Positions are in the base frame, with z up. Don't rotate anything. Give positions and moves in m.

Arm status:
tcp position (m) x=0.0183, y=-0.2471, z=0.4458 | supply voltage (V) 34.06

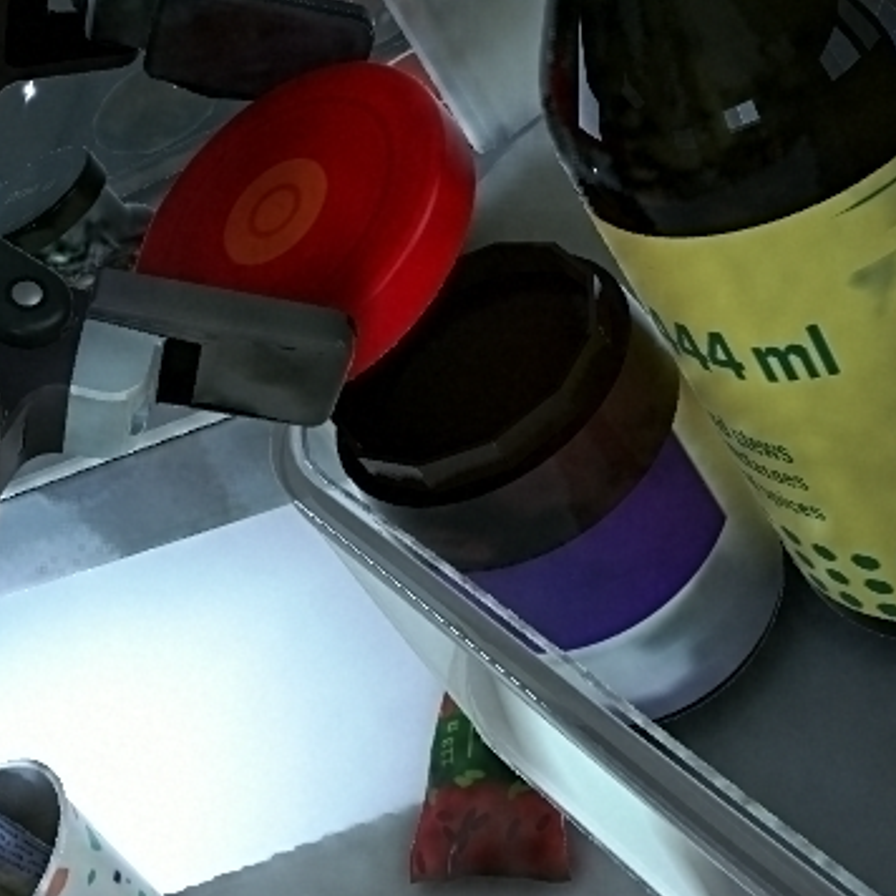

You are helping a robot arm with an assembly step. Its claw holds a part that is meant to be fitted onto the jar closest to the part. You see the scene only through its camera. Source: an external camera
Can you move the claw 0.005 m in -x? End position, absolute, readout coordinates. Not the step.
x=0.0133, y=-0.2471, z=0.4458

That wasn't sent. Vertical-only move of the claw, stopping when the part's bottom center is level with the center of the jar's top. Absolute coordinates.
x=0.0183, y=-0.2471, z=0.4069
